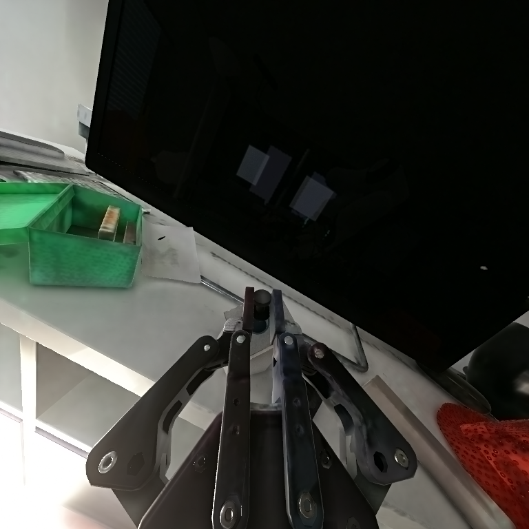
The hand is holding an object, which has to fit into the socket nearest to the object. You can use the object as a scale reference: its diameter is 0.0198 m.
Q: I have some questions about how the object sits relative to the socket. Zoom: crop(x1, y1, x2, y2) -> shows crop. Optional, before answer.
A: crop(210, 270, 310, 370)
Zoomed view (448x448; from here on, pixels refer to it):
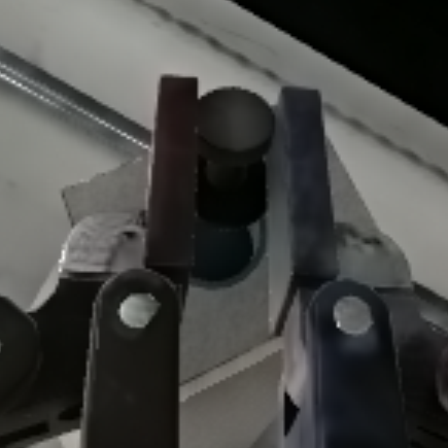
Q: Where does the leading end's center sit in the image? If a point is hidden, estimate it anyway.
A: (223, 189)
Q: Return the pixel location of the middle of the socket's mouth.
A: (213, 232)
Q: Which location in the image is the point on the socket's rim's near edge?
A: (203, 281)
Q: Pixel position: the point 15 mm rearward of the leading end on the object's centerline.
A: (230, 141)
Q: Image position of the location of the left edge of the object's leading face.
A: (175, 180)
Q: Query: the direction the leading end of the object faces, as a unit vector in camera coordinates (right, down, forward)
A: [-0.10, 0.79, 0.60]
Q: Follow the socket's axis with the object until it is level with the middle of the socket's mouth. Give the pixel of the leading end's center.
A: (218, 217)
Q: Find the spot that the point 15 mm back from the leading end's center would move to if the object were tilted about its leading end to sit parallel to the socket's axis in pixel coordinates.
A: (229, 162)
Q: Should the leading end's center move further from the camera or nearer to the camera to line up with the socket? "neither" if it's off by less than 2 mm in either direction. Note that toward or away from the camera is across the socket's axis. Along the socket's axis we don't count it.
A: nearer
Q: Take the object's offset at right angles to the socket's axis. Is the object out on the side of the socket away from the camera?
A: Yes
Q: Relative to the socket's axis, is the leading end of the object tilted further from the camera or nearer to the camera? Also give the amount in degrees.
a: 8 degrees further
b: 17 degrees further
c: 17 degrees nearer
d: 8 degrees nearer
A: c
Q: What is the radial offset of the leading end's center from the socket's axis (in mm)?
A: 3.3 mm
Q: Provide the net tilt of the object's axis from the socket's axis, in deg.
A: 17 degrees
